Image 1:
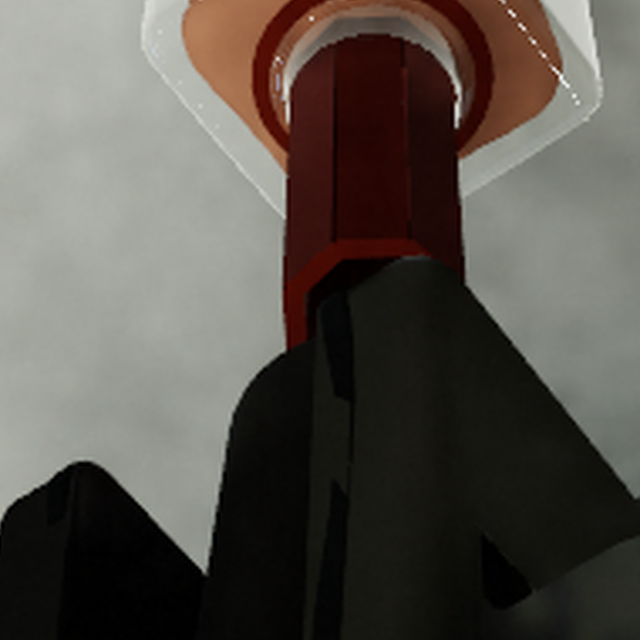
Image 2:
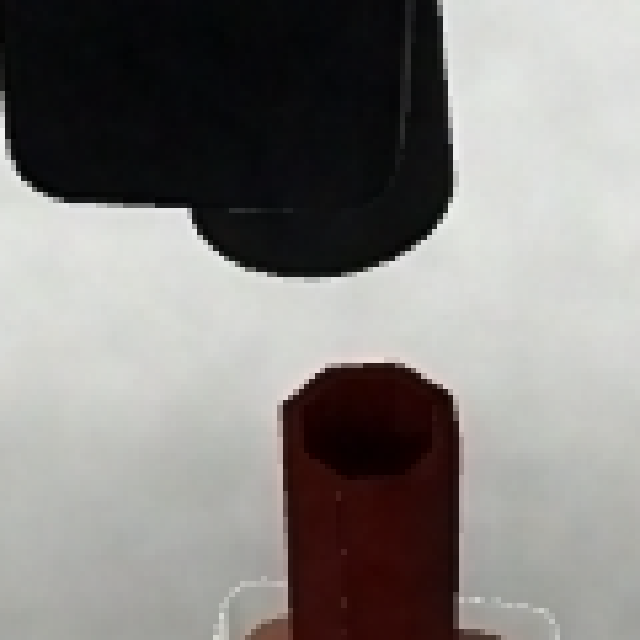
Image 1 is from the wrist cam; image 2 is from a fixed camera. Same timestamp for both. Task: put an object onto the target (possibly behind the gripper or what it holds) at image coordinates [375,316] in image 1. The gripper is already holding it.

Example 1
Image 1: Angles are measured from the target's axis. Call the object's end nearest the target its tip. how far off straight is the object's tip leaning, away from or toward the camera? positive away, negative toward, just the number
+4°
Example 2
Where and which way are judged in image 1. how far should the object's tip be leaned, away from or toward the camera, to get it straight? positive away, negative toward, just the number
-4°
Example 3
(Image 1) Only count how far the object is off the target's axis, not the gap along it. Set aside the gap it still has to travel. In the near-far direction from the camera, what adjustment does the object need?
Move it farther from the camera.
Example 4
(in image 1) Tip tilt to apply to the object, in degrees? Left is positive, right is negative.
+2°
